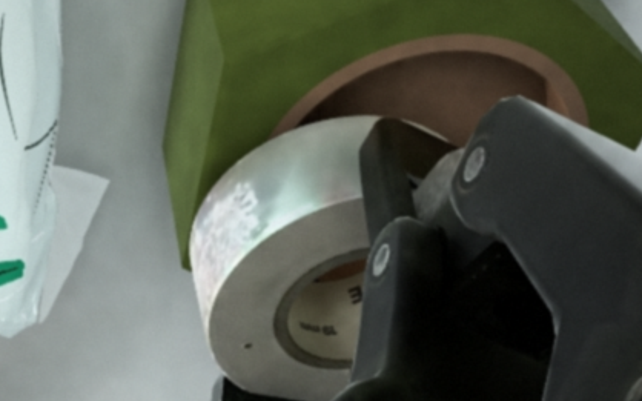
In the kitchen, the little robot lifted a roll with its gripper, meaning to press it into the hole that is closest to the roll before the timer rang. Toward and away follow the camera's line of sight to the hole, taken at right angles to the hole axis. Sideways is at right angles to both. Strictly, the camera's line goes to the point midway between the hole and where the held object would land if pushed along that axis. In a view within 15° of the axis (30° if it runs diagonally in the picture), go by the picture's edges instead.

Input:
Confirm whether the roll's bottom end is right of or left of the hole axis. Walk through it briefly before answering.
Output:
Leading end at (333, 232), hole at (419, 183)
Gap along the axis ≈ 1.1 mm
Pushed straight in, it lands at (332, 228)
Its miss has a component of 97.0 px left
Scale that way ≈ 5.47 px/mm
Offset = 97.0 / 5.47 = 17.7 mm
So: Left

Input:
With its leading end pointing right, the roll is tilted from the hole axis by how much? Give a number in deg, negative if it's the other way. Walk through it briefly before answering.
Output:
Leading end at (333, 232)
10 mm back along its center line: (347, 270)
If it were straight, that would be at (346, 271)
The difference has a component of 1.1 px right
At about 5.6 px/mm, that's 1.1 / 5.6 = 0.2 mm
Its back end leans asin(0.2 / 10) = 1° that way, so its leading end points left
So: -1

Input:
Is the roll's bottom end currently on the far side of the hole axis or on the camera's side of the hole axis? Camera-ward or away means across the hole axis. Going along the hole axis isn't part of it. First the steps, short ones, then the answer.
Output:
Leading end at (333, 232), hole at (419, 183)
Gap along the axis ≈ 1.1 mm
Pushed straight in, it lands at (332, 228)
Its miss has a component of 11.5 px away from the camera
Scale that way ≈ 3.79 px/mm
Offset = 11.5 / 3.79 = 3.0 mm
So: Far side

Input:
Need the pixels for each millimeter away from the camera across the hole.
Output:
3.9
